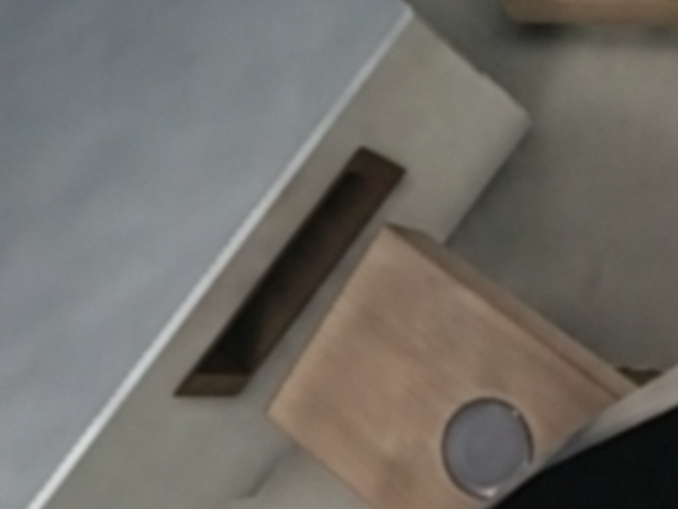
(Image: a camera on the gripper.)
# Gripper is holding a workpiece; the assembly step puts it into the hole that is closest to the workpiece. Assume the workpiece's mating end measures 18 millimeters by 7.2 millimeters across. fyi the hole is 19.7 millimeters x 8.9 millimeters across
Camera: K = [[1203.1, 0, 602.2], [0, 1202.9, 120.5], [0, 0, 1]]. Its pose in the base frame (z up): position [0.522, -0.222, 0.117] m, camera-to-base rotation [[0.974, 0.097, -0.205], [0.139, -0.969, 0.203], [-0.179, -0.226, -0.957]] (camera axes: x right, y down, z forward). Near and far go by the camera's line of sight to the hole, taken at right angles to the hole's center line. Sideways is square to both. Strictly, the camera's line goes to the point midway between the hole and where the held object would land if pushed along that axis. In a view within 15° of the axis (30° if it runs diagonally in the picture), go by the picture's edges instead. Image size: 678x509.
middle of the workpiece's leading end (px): (344, 318)
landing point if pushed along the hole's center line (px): (295, 278)
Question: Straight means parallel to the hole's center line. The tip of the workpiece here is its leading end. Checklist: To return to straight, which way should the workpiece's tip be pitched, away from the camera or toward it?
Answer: The tip should be pitched 5° toward the camera.
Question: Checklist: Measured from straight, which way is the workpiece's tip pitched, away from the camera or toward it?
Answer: The tip is pitched 5° away from the camera.
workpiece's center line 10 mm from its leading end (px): (436, 390)
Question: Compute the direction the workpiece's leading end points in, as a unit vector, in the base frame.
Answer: [-0.89, 0.45, -0.08]
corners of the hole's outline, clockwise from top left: (348, 169), (389, 188), (248, 375), (194, 374)
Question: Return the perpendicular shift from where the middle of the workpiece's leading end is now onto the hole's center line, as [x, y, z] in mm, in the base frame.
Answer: [0.1, 0.1, 0.0]
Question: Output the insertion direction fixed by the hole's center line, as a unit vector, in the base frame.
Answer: [-0.87, 0.49, 0.00]
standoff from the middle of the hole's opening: 5.5 mm
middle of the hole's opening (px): (296, 276)
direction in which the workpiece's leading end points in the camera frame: [-0.79, -0.50, 0.35]
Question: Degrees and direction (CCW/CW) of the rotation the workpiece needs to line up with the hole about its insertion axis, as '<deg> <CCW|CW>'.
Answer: 5 CW
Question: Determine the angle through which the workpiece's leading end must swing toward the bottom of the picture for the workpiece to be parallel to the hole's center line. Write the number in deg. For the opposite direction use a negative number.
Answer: -2
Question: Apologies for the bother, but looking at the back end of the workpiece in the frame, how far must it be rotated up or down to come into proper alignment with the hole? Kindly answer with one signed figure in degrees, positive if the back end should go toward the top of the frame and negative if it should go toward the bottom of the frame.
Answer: -2°
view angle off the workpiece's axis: 65°
